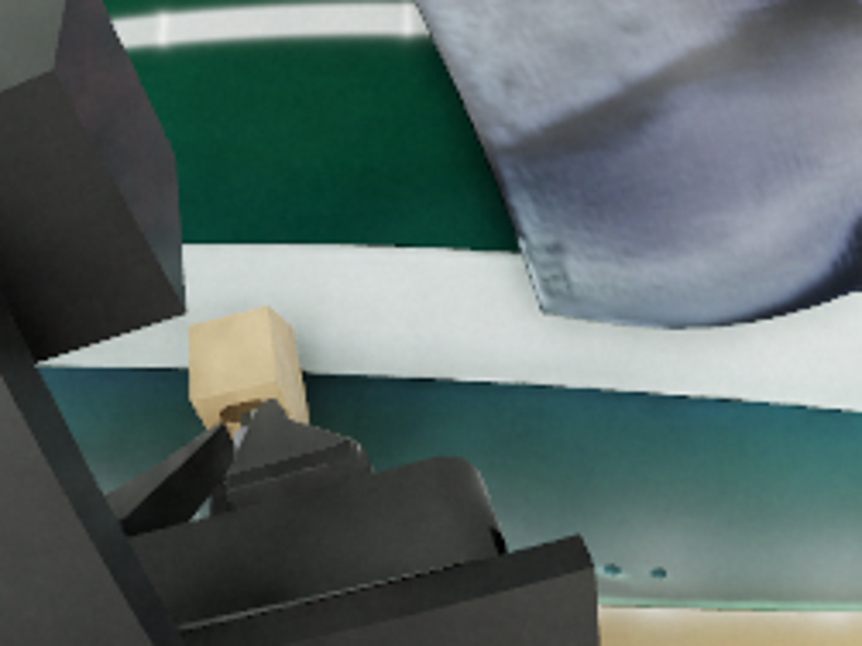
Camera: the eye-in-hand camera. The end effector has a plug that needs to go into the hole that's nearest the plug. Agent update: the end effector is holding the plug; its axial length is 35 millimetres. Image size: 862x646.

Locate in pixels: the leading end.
(255, 413)
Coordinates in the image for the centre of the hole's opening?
(244, 411)
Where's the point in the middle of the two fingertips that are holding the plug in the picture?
(253, 435)
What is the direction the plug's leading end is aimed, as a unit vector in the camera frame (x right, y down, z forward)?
[-0.11, -0.76, 0.64]
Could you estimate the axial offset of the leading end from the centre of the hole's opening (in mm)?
3.8
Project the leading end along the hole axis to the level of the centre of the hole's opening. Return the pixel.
(254, 401)
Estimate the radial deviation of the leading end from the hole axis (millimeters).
4.4
